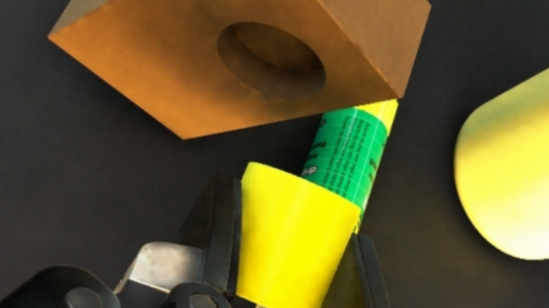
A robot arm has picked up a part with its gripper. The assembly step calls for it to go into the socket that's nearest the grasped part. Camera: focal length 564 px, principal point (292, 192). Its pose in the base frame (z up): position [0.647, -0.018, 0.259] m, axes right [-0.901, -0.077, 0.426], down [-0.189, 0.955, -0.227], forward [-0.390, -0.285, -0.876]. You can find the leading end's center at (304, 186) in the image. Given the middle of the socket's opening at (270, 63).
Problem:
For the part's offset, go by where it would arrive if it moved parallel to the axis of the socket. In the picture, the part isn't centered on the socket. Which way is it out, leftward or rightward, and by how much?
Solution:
Rightward, 20 mm
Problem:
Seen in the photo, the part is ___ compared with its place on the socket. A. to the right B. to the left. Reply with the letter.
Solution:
A
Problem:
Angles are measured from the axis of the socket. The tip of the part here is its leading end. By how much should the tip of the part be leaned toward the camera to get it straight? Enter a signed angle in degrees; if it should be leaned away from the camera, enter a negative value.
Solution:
-18°
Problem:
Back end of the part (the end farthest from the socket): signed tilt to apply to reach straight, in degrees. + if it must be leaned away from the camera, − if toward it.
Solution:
-18°
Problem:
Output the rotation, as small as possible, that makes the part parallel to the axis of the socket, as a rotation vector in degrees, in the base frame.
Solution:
[17, -5, -3]
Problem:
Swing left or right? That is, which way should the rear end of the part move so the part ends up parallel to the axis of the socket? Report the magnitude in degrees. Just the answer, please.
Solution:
1° right
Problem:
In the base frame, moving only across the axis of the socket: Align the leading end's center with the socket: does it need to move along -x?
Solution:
no
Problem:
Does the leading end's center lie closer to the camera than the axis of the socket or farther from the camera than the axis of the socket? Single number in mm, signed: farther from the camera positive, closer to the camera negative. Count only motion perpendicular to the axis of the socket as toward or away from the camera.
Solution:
-9
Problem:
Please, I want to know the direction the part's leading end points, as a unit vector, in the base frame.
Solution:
[-0.21, -0.93, 0.30]
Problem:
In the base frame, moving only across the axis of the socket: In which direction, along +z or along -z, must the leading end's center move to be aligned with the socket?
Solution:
-z
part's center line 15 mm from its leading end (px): (281, 242)
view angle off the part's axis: 84°
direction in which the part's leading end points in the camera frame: [0.39, -0.92, 0.08]
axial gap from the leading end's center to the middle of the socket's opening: 36 mm
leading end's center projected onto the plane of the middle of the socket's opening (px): (346, 74)
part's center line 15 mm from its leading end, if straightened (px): (285, 241)
